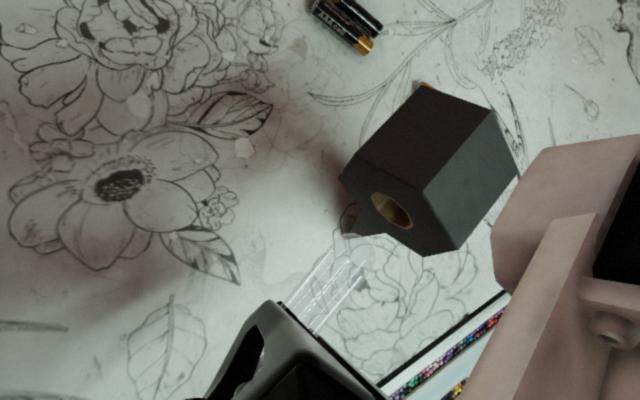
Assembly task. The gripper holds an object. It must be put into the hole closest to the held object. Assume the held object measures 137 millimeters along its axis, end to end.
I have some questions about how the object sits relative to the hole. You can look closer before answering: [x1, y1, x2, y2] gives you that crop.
[250, 130, 480, 360]
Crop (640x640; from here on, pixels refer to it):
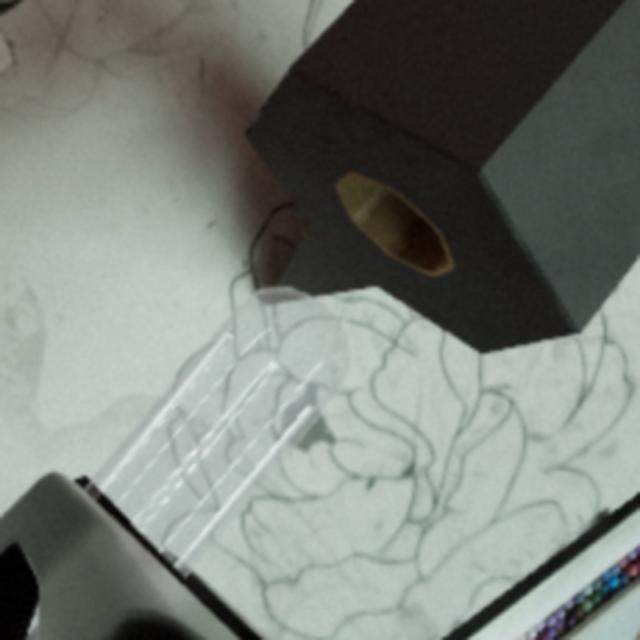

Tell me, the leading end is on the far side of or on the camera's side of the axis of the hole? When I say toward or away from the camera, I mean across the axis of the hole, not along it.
Camera's side

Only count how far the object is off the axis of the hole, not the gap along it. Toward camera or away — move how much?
6.3 mm away from the camera.

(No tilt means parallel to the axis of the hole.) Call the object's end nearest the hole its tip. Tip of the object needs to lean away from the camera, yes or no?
Yes

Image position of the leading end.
(323, 305)

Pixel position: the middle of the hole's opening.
(393, 225)

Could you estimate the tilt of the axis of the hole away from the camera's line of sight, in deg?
67.9°

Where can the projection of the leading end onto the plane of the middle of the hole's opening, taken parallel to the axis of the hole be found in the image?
(404, 213)

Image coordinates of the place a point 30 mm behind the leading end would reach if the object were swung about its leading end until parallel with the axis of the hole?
(179, 470)
